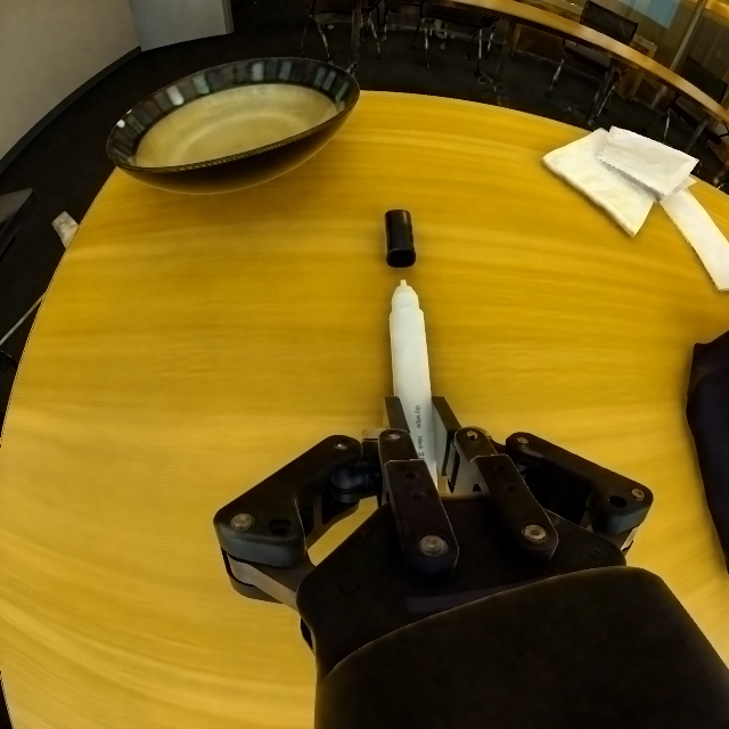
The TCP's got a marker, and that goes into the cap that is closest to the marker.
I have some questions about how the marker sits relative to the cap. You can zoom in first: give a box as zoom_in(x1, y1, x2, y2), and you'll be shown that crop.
zoom_in(320, 210, 450, 340)
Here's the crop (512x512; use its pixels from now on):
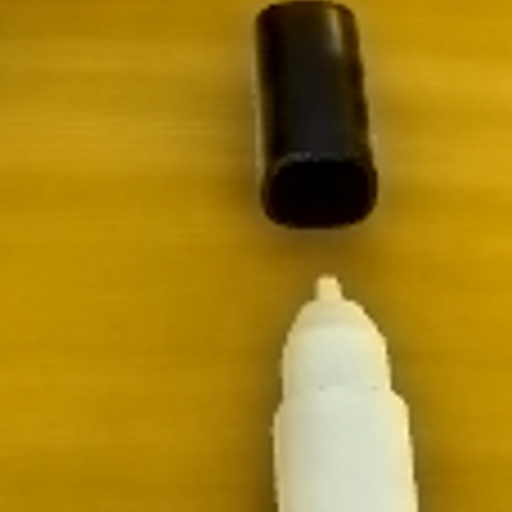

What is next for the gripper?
It's lined up and straight, so slide it straight in.

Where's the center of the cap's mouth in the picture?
[319, 192]

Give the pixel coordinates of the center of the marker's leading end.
[326, 279]

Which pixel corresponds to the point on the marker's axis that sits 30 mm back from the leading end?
[342, 453]

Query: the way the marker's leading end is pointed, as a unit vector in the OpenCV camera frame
[-0.02, -0.90, 0.43]

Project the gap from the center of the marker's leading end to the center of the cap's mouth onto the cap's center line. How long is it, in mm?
15.6 mm

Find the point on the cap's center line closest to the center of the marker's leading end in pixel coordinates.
[326, 273]

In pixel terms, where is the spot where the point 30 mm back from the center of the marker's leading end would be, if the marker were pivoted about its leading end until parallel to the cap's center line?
[340, 455]

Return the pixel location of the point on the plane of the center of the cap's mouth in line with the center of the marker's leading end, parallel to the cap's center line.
[319, 199]
